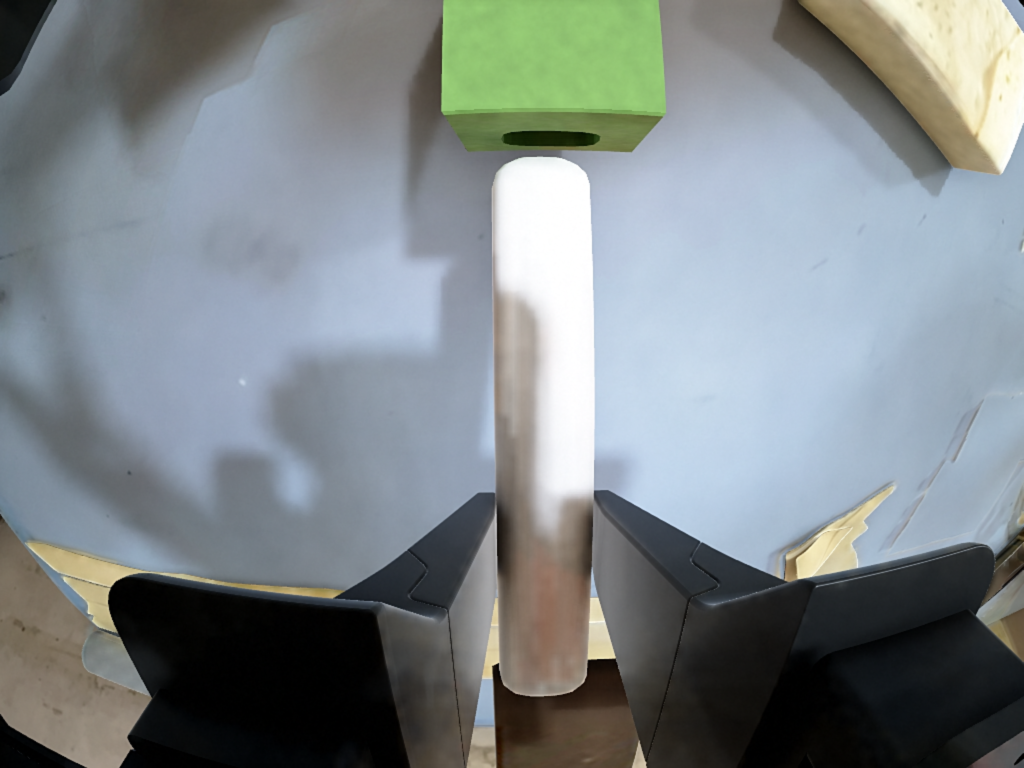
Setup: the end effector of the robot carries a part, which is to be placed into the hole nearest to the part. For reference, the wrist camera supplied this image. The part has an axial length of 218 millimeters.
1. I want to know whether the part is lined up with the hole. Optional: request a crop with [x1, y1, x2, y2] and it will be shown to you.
[380, 70, 830, 520]
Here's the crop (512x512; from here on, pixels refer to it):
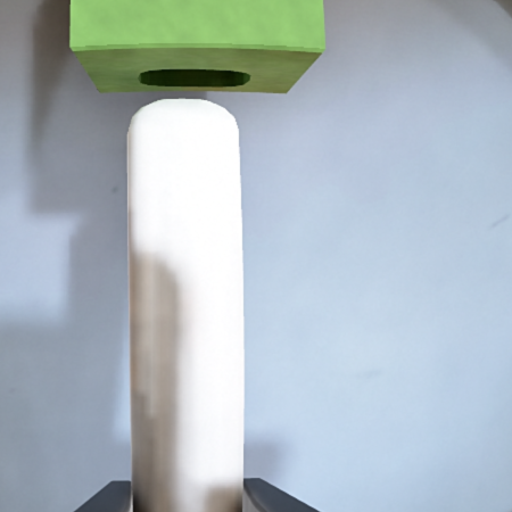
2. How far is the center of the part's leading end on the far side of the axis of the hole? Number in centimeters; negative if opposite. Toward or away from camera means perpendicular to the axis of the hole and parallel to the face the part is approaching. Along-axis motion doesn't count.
-0.05
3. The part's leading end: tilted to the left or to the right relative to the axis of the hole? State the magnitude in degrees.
left, 1°
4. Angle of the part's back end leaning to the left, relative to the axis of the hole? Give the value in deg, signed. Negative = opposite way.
-1
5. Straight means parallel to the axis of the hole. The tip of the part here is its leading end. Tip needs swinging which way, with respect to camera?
Toward the camera.
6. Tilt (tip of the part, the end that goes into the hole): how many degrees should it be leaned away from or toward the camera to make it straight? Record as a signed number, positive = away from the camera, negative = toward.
-11°
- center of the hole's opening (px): (194, 78)
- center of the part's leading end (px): (181, 101)
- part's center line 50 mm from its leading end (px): (186, 376)
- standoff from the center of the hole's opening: 0.46 cm
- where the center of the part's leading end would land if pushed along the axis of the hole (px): (181, 77)
